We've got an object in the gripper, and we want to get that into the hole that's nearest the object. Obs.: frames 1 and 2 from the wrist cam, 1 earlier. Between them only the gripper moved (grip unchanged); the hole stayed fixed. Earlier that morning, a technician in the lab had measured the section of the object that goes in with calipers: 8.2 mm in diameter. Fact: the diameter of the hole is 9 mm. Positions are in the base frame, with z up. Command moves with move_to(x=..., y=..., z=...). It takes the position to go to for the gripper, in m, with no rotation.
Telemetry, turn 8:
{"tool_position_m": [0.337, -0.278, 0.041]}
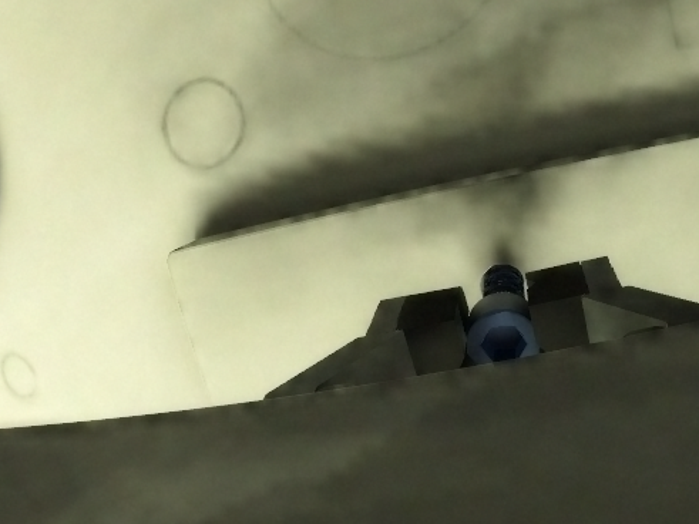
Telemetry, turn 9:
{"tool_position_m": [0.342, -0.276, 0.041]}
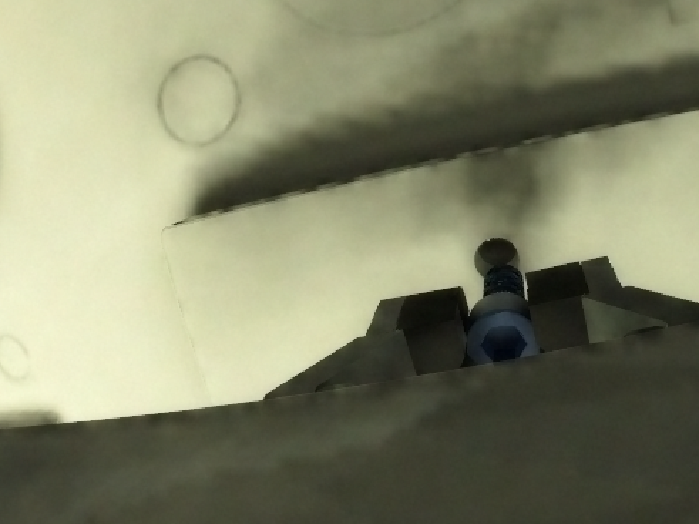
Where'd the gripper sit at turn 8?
[0.337, -0.278, 0.041]
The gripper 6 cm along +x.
move_to(x=0.402, y=-0.276, z=0.041)
